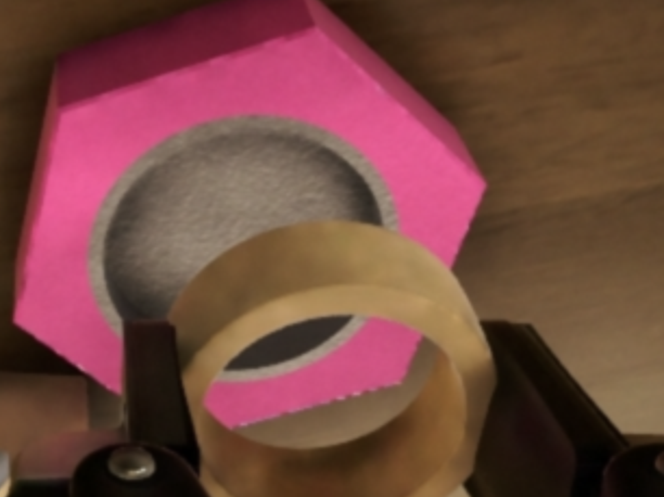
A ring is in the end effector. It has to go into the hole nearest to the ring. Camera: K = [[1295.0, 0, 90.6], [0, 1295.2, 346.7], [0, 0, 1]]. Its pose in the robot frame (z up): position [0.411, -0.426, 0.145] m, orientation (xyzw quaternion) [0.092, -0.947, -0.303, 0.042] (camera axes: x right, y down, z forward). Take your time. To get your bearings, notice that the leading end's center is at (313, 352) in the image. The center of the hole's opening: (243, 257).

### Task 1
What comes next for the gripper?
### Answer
Move the ring 6.3 mm left and 3.8 mm farther from the camera. Then push it straight in.
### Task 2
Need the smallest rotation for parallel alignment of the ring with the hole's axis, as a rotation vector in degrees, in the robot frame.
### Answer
[1, -1, 0]
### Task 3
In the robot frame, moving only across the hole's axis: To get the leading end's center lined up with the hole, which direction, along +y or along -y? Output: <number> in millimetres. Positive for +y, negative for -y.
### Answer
6.3
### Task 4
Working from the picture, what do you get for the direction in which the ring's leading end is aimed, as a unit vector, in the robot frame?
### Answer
[-0.01, -0.01, -1.00]
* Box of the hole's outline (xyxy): [102, 129, 383, 370]
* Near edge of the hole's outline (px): (211, 135)
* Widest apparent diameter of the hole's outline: 284 px
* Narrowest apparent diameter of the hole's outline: 236 px
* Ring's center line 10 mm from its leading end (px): (325, 400)
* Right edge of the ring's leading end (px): (470, 315)
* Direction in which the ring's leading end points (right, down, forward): [-0.01, -0.59, 0.81]
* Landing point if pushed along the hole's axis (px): (278, 226)
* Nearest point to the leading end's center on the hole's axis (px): (272, 386)
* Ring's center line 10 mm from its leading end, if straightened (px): (326, 399)
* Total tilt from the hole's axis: 1 deg
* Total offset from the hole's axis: 7.3 mm
